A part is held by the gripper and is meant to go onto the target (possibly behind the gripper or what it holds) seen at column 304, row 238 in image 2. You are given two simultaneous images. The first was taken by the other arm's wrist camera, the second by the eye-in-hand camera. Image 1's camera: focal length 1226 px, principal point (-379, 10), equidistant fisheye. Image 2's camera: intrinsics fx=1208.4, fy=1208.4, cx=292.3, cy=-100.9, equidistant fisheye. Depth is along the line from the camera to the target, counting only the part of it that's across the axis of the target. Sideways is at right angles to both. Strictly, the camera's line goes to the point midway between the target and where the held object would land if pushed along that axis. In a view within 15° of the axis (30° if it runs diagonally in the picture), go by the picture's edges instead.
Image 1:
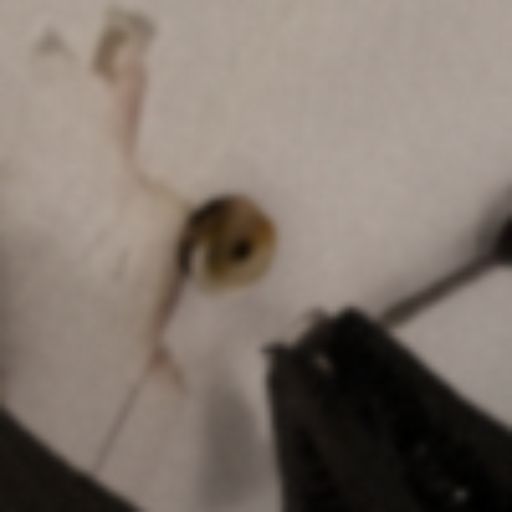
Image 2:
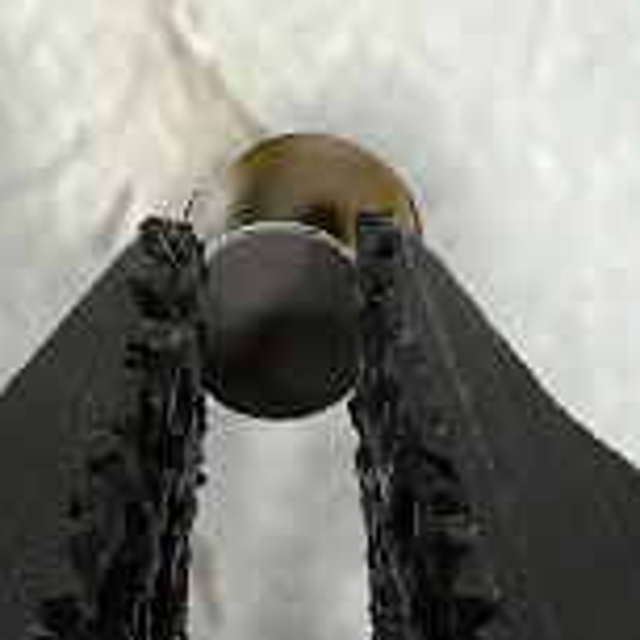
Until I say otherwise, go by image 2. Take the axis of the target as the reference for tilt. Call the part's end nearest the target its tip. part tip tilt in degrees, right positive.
-13
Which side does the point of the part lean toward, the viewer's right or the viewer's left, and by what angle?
The viewer's left, 13°
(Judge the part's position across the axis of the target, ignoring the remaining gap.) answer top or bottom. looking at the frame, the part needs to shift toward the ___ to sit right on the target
top
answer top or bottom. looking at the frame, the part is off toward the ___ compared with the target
bottom
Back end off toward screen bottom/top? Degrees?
Toward screen bottom, 15°
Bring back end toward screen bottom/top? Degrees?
Toward screen top, 15°
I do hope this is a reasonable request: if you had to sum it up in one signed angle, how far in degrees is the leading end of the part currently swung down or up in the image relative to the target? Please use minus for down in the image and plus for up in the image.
+15°
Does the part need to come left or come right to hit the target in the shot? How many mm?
Left, 3.3 mm
